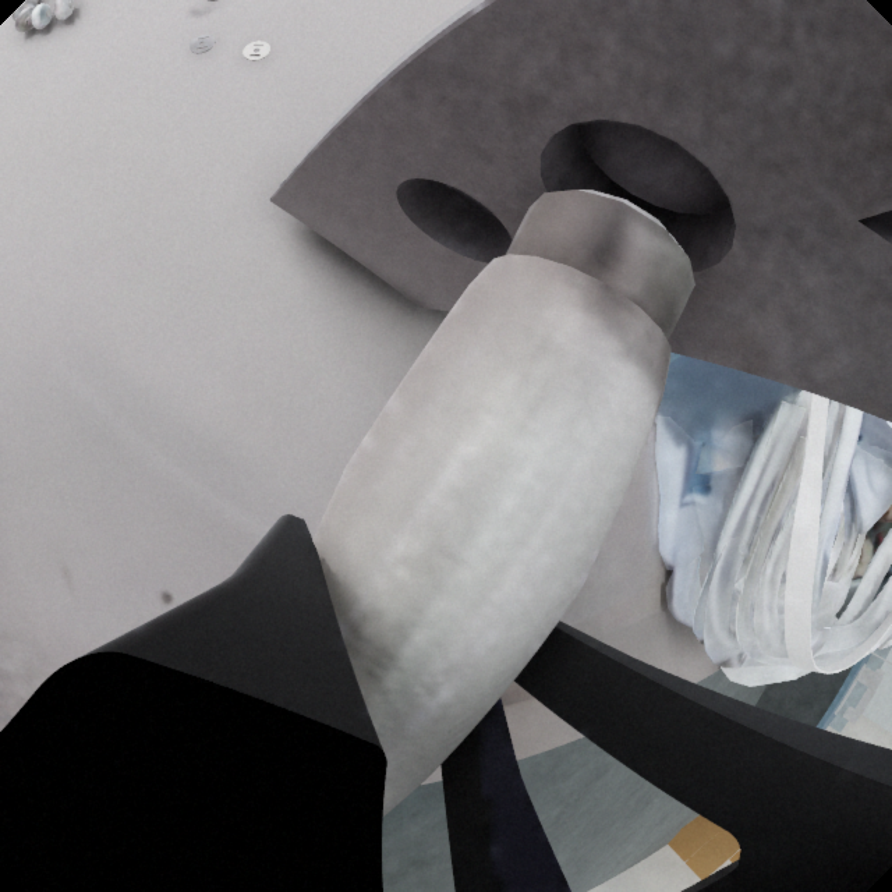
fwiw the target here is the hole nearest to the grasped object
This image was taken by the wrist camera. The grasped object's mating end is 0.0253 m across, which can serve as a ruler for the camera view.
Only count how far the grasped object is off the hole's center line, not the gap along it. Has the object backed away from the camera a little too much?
No

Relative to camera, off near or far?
Near

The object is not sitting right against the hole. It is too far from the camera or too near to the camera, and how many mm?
Too near to the camera, by 1.8 mm.

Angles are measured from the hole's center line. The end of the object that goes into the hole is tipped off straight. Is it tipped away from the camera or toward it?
toward

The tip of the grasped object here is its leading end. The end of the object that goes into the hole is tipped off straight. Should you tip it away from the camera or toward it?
away

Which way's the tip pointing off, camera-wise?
Toward the camera.
